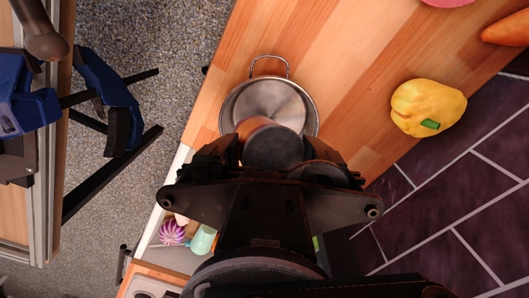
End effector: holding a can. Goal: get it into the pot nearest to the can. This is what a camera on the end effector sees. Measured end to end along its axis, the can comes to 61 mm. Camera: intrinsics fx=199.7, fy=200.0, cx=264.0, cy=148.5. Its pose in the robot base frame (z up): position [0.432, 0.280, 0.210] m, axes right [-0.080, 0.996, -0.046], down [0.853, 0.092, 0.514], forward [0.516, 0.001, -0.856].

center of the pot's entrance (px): [268, 128]
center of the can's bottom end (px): [255, 137]
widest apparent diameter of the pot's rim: 95 px
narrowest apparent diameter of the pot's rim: 87 px
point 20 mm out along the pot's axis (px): [267, 138]
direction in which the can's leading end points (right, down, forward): [-0.26, -0.28, 0.92]
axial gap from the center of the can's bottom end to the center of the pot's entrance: 10.1 mm
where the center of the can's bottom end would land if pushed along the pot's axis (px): [256, 132]
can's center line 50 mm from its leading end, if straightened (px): [249, 169]

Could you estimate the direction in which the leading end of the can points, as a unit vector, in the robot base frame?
[0.26, -0.28, -0.92]

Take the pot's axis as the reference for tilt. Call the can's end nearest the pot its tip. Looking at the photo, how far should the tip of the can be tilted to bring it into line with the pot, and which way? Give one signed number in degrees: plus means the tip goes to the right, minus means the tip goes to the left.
15.7°

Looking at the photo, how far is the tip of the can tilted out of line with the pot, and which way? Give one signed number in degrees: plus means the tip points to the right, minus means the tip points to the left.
-15.7°

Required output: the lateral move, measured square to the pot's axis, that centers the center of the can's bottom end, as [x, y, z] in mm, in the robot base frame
[-5.7, 11.9, 0.0]

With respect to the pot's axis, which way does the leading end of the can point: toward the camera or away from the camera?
away

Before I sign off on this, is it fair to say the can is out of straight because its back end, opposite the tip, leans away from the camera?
No

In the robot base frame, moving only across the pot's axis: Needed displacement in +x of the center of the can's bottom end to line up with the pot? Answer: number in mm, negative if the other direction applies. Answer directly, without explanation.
-5.7

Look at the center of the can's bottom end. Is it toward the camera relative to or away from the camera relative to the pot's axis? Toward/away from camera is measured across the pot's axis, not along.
away

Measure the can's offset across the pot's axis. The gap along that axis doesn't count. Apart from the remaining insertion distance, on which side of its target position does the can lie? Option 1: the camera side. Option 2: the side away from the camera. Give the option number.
2

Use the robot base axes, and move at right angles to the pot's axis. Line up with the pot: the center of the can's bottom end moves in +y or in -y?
+y

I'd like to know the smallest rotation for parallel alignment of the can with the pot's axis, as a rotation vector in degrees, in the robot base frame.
[17, 15, 0]
